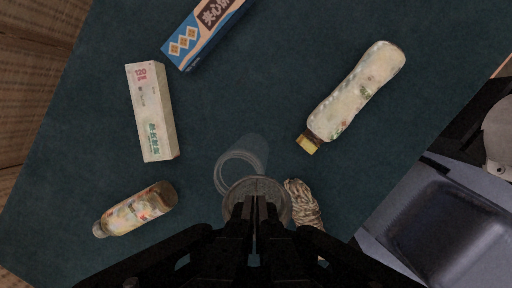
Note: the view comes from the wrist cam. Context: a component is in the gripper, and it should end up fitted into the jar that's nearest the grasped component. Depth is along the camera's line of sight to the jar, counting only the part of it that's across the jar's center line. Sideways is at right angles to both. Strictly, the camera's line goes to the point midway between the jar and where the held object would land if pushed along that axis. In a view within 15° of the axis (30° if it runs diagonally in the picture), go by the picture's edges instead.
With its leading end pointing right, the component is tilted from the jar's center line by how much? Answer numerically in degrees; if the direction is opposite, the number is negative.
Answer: -5
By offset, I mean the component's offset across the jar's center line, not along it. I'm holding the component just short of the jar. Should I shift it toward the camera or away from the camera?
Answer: I should shift it away from the camera.
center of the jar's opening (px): [236, 178]
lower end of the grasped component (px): [257, 200]
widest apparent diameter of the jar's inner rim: 43 px
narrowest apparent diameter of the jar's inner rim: 40 px
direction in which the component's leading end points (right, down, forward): [0.00, -0.20, 0.98]
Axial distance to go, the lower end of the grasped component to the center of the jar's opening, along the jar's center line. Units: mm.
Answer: Can't tell exactly from this far: roughly 88 to 117 mm. A closer look would help.
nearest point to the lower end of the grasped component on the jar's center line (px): [214, 217]
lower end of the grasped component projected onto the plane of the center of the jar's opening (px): [264, 166]
